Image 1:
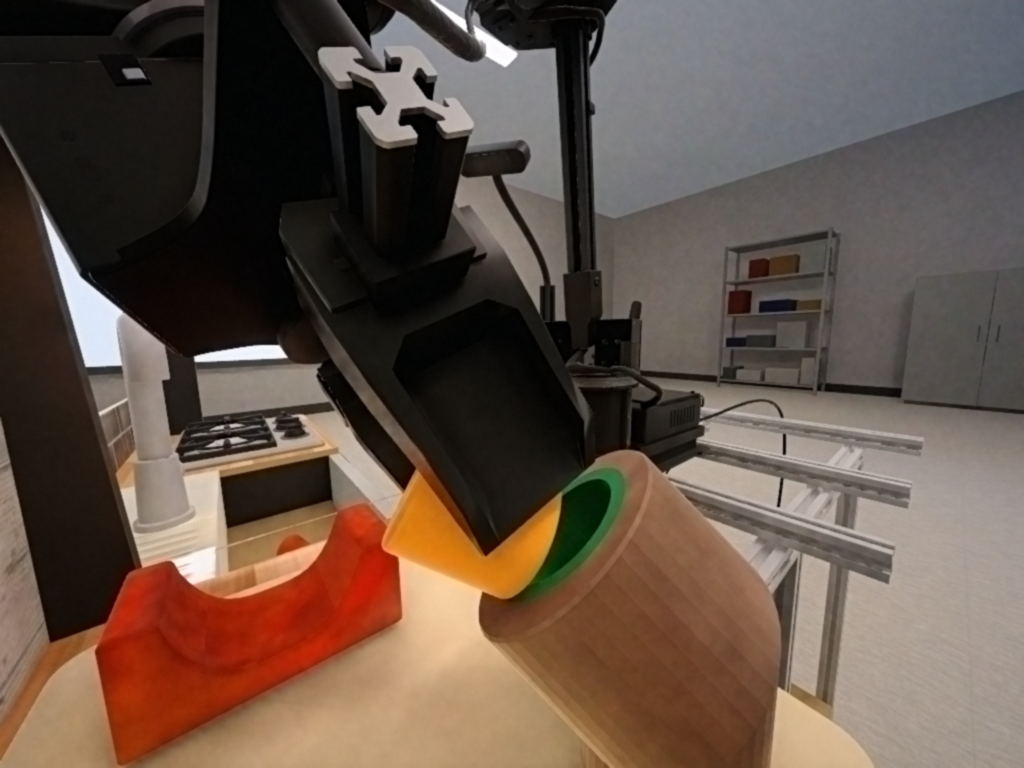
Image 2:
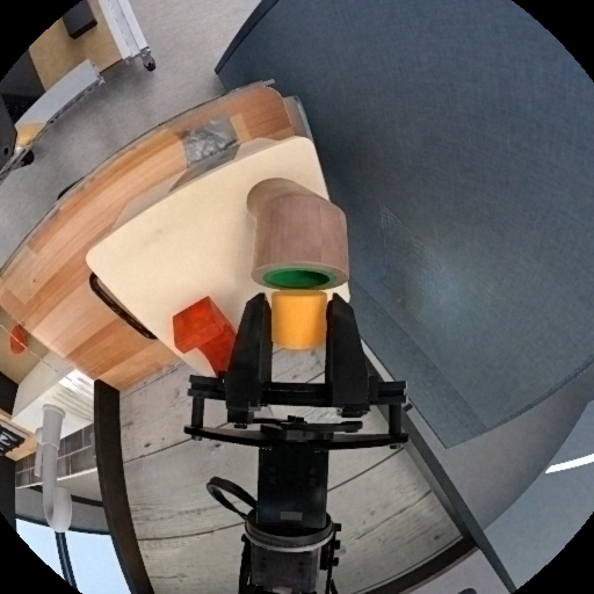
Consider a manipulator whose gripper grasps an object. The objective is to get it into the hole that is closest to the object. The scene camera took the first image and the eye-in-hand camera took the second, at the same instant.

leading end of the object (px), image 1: (527, 530)
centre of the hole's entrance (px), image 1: (558, 528)
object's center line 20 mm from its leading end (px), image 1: (437, 489)
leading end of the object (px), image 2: (299, 292)
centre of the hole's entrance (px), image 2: (299, 279)
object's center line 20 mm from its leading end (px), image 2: (299, 331)
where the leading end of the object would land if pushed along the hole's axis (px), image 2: (299, 282)
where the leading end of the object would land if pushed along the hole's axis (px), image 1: (544, 547)
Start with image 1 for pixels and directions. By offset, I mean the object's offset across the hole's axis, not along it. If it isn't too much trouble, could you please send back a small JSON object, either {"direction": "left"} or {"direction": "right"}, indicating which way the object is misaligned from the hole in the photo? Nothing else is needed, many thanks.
{"direction": "left"}
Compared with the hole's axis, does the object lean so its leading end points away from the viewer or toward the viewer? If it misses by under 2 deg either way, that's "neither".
away
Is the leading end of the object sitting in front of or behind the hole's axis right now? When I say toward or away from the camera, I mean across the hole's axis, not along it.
in front
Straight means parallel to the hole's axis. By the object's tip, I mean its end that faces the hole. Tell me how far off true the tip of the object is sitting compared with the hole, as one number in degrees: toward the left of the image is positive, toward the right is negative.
-20°
